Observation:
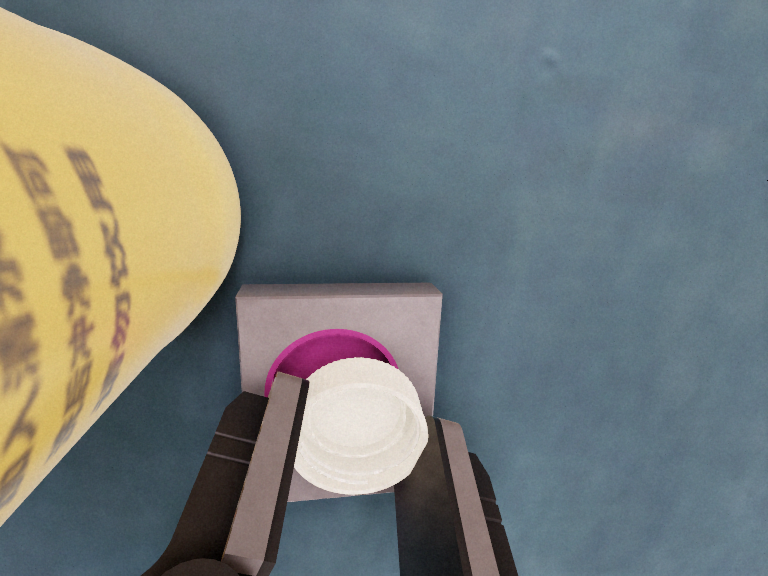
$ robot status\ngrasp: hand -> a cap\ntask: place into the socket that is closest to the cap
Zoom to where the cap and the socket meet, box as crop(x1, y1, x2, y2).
crop(200, 240, 460, 500)
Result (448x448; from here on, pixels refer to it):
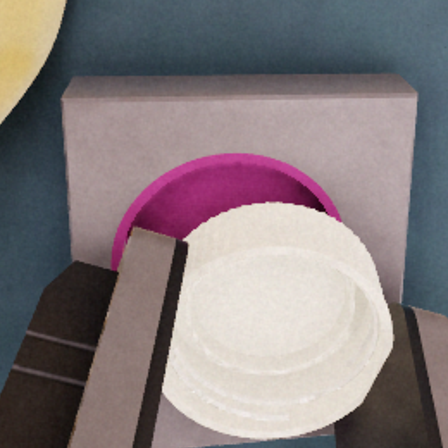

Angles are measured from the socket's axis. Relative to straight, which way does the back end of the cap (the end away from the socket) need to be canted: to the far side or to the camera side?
Camera side

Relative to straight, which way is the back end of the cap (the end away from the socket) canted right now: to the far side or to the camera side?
Far side

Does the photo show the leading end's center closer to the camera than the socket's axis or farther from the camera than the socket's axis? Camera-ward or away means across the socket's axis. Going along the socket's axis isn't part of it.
farther

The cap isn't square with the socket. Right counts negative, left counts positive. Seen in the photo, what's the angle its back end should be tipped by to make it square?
-5.0°

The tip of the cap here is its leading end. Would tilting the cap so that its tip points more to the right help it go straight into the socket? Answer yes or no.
no

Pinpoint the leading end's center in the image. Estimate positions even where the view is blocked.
(270, 290)

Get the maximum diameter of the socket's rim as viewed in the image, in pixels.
216

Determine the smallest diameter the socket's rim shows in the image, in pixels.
188

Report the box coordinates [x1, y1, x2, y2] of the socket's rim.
[122, 163, 337, 353]

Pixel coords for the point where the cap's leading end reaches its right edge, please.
(376, 278)

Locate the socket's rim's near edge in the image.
(217, 164)

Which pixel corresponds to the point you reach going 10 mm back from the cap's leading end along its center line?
(272, 344)

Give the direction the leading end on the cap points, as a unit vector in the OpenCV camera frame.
[-0.08, -0.39, 0.92]

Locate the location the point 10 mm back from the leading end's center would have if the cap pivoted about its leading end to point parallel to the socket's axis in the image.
(278, 336)

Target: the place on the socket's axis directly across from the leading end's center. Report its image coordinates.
(234, 290)

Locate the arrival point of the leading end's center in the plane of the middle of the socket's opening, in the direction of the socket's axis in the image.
(265, 262)
